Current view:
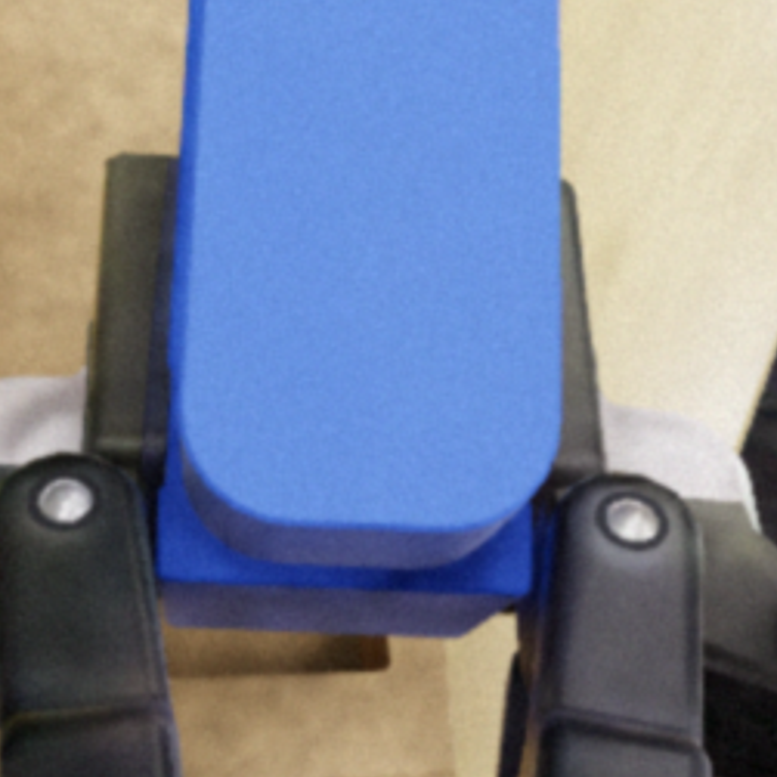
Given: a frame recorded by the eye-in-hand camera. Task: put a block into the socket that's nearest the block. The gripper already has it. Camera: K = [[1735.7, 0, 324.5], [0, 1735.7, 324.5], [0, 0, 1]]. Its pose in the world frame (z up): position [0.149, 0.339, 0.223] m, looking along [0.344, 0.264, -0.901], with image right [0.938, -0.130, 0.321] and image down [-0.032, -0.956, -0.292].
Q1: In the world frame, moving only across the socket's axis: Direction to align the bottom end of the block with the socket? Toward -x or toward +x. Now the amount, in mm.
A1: 1 mm -x
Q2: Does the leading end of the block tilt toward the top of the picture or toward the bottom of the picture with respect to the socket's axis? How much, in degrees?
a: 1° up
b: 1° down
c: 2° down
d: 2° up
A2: d
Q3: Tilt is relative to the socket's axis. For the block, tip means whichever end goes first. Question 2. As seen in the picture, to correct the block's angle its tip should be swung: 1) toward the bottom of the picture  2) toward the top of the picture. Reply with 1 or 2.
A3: 1
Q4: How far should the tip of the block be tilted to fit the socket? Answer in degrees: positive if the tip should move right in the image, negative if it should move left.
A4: -15°
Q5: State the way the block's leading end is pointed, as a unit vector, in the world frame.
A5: [0.26, 0.01, -0.97]
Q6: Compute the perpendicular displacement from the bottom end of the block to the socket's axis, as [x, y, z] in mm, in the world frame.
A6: [-0.5, -0.3, 0.0]
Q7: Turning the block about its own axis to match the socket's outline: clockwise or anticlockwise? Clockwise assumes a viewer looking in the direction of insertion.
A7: Anticlockwise
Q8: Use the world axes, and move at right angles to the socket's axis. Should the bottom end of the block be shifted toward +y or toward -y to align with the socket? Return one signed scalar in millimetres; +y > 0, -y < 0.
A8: 0
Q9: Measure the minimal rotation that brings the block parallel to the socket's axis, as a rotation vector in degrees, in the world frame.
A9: [0, 15, 0]
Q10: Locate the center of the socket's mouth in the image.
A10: (244, 408)
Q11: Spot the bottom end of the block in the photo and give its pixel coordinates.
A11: (325, 337)
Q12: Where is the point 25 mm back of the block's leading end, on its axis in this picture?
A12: (344, 268)
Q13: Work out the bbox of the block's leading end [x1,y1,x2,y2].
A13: [163, 59, 472, 639]
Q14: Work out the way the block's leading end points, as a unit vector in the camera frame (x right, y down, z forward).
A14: [-0.07, 0.27, 0.96]
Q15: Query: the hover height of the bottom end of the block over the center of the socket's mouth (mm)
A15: 30
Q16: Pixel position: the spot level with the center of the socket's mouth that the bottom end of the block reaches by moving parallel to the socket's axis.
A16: (248, 406)
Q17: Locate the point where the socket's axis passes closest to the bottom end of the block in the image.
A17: (321, 340)
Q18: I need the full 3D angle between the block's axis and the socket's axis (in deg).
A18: 15
